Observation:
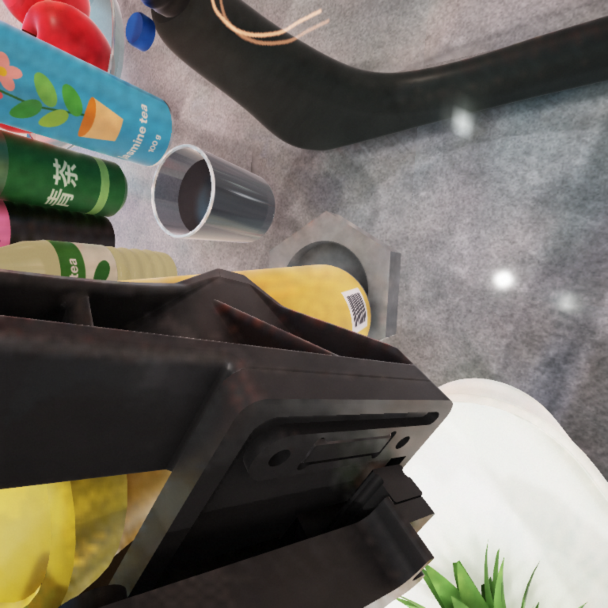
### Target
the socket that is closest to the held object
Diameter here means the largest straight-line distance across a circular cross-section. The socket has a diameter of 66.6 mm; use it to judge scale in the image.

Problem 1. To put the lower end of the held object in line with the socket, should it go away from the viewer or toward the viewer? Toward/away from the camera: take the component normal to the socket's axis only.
away
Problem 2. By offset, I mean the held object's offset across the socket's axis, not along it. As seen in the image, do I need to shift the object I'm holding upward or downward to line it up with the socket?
upward
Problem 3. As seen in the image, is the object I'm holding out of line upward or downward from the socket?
downward
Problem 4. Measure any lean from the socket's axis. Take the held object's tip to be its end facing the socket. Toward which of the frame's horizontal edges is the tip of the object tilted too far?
Toward the top edge
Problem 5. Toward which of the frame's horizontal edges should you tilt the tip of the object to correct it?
Toward the bottom edge
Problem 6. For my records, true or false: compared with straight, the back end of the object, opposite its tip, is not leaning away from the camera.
True
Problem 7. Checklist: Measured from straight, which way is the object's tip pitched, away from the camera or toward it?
The tip is pitched 7.3° away from the camera.
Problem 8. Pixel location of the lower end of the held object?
(323, 314)
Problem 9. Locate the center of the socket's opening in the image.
(322, 290)
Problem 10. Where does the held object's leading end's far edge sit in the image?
(279, 317)
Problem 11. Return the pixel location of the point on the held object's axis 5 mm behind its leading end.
(320, 315)
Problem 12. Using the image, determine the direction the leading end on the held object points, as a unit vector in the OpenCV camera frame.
[0.41, -0.12, 0.91]
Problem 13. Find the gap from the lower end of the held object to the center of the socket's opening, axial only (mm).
5.6
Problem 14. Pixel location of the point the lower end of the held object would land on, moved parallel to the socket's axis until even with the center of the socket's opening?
(327, 313)
